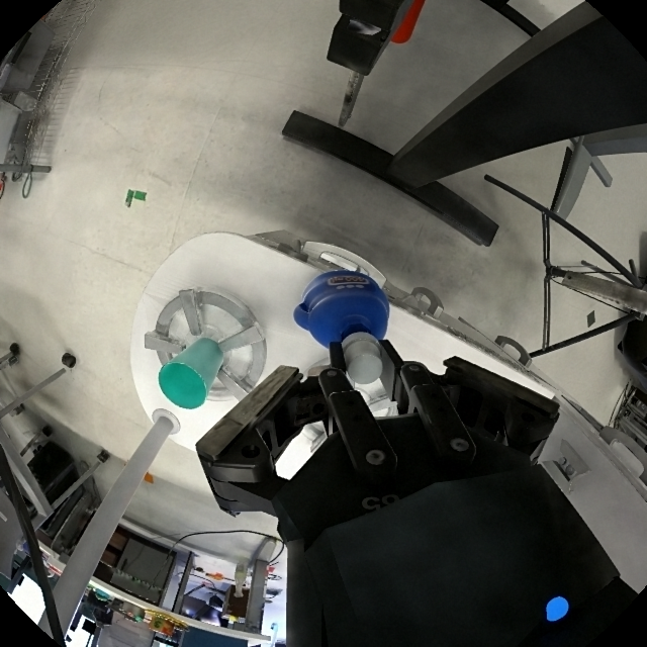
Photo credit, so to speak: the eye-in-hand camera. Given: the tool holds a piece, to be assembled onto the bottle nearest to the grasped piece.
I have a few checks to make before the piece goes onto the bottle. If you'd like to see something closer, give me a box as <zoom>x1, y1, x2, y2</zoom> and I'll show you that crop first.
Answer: <zoom>320, 280, 430, 390</zoom>
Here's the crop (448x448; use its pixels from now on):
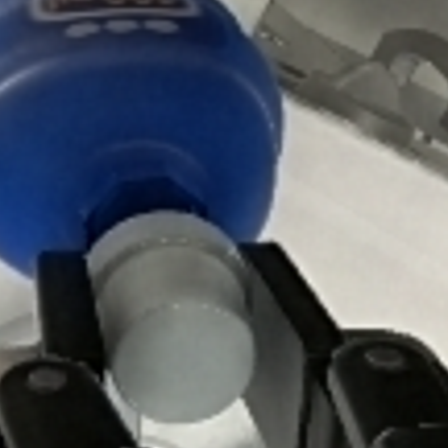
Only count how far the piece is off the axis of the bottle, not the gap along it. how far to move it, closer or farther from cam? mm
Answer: closer, 5.9 mm
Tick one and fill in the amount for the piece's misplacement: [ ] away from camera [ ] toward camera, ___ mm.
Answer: Away from camera, 5.9 mm
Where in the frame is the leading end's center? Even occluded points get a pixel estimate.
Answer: (161, 288)
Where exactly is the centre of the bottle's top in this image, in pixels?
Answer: (148, 236)
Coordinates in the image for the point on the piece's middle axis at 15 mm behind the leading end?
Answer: (175, 335)
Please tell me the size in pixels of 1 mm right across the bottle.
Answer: 6.7
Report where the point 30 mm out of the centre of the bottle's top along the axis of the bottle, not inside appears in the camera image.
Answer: (175, 326)
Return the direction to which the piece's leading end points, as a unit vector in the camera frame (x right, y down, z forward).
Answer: [-0.01, -0.34, 0.94]
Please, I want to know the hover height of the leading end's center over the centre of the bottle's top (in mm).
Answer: 6.4
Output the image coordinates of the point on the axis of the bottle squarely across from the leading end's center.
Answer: (153, 253)
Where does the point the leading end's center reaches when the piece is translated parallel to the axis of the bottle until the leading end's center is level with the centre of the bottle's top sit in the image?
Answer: (155, 270)
